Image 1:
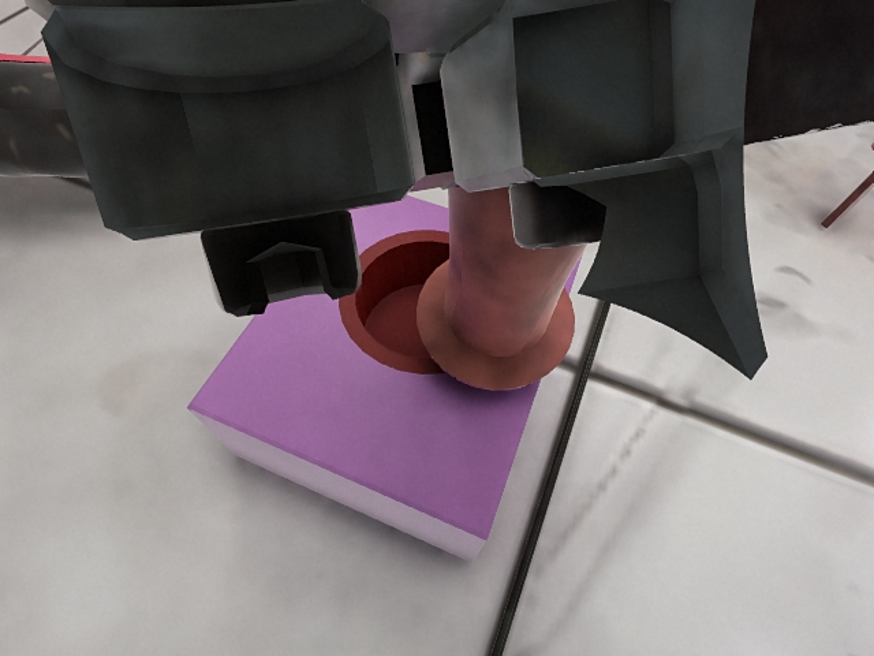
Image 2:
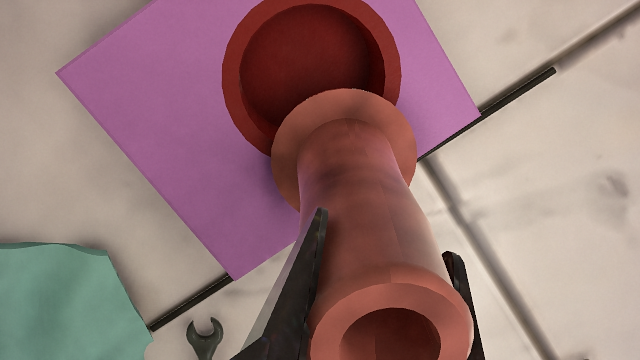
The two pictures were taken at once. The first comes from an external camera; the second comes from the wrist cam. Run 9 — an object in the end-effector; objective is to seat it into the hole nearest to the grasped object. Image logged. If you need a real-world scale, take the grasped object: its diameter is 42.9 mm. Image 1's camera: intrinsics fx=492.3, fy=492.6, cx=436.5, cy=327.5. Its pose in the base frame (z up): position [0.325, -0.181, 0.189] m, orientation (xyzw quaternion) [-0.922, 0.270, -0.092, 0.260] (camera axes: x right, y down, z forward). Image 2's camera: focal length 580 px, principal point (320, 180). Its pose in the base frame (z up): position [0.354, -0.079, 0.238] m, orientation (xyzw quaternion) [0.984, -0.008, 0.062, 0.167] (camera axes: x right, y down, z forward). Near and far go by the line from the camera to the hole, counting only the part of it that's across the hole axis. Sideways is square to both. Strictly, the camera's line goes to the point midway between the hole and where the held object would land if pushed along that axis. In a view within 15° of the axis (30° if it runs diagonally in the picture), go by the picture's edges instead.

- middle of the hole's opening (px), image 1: (427, 295)
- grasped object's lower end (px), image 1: (494, 318)
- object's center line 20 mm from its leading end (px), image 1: (503, 280)
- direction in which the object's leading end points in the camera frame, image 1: [-0.01, 0.44, 0.90]
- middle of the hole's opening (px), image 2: (313, 80)
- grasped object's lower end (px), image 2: (343, 156)
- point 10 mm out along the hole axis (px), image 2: (317, 86)
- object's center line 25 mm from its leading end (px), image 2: (351, 192)
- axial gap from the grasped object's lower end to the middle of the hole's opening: 8.2 mm
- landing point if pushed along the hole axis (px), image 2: (339, 149)
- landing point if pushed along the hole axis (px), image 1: (490, 333)
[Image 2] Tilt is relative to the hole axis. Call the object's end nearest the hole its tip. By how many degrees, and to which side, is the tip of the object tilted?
5.9° to the right
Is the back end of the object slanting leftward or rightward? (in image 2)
It slants leftward.
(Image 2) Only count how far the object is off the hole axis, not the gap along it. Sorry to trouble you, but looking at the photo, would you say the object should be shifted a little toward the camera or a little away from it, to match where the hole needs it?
toward
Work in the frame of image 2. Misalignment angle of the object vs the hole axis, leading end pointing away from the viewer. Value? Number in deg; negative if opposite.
-1.7
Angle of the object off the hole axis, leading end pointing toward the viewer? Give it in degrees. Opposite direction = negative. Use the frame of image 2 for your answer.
1.7
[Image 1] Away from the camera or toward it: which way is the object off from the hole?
toward
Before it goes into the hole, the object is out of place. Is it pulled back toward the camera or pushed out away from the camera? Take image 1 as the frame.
Pulled back
